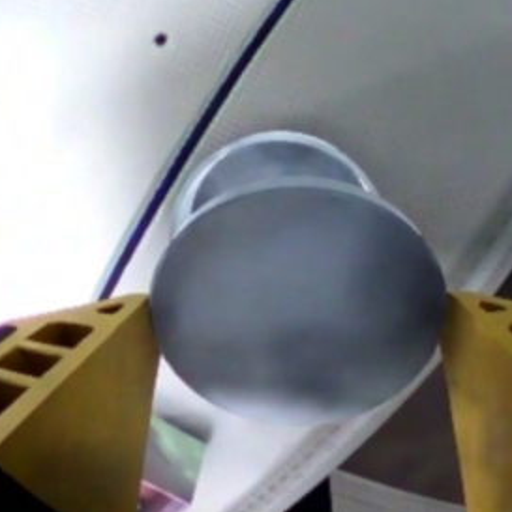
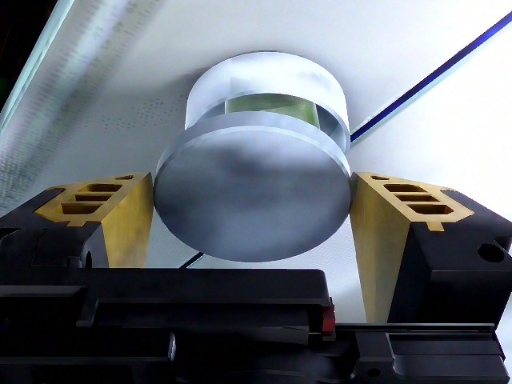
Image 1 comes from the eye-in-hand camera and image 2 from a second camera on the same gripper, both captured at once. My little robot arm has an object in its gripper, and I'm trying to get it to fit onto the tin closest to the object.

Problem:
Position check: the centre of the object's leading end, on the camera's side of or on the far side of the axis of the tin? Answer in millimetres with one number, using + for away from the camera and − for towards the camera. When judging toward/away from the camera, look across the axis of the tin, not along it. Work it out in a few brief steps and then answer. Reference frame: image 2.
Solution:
Image 2: leading end at (253, 187), tin at (266, 149)
Image 1: leading end at (297, 313), tin at (278, 246)
Let g be the gap along the axis, d the offset away from image 2's camera, and s the offset to the right in image 2
s ≈ -5.2 mm
In image 2 it looks 13.3 mm out along the axis: 0.77 g + 0.64 d + 0.01 s = 13.3
In image 1 it looks 15.3 mm out along the axis: 0.31 g - 0.93 d + 0.19 s = 15.3
Solving: g = 25.0 mm, d = -9.2 mm
Answer: -9.2
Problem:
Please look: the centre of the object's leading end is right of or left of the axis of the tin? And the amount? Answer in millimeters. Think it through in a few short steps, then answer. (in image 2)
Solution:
Leading end at (253, 187), tin at (266, 149)
Gap along the axis ≈ 24.9 mm
Pushed straight on, it lands at (253, 134)
Its miss has a component of 13.6 px left
Scale that way ≈ 2.61 px/mm
Offset = 13.6 / 2.61 = 5.2 mm
Answer: Left, 5.2 mm
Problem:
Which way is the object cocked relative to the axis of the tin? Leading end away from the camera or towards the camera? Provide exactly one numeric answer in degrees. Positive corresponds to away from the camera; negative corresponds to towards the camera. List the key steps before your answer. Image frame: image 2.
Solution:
Leading end at (253, 187)
10 mm back along its center line: (253, 208)
If it were straight, that would be at (253, 211)
The difference has a component of 2.3 px towards the camera
At about 1.63 px/mm, that's 2.3 / 1.63 = 1.4 mm
Its rear end leans asin(1.4 / 10) = 8° that way, so its leading end points away from the camera
Answer: 8
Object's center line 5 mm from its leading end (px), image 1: (298, 325)
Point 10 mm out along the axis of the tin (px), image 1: (276, 258)
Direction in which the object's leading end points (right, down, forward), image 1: [-0.01, -0.26, 0.97]
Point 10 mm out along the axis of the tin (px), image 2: (267, 169)
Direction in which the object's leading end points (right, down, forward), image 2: [0.00, -0.73, 0.69]
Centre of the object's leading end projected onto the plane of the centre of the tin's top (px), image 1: (297, 274)
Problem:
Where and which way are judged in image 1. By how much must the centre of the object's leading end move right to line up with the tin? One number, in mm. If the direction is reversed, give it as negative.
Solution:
-6.3
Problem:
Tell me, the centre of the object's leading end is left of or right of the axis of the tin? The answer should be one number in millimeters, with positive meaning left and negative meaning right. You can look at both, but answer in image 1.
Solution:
-6.3
